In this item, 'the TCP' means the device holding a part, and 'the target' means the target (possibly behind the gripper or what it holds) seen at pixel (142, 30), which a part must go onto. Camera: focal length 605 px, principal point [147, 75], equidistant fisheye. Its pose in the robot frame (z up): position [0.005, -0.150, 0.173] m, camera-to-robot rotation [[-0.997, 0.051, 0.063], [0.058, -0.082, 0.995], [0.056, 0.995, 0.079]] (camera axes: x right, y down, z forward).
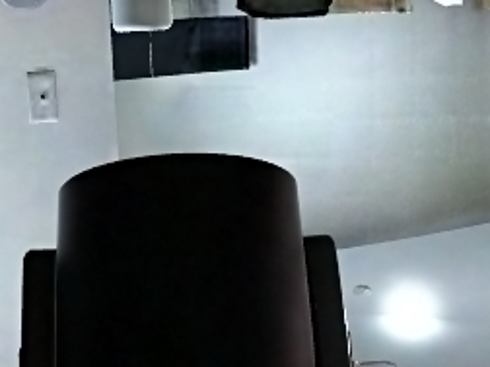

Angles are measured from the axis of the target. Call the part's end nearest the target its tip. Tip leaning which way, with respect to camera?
Away from the camera.
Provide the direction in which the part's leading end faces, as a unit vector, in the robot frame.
[0.01, 0.56, -0.83]
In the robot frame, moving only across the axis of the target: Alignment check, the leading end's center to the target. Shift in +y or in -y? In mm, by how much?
Unclear from this view: probably between 25.0 mm -y and 0.0 mm. A closer look or another angle would help.
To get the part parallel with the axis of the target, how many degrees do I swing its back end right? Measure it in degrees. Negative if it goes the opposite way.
1.0
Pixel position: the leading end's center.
[177, 197]
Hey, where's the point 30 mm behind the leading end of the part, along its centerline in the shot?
[183, 336]
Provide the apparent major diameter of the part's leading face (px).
238 px
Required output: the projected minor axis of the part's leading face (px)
75 px
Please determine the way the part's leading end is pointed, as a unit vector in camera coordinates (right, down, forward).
[-0.02, -0.87, 0.49]
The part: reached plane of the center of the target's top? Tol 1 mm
No
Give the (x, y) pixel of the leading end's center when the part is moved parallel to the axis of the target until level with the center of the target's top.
[169, 29]
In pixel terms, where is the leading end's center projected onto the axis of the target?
[152, 203]
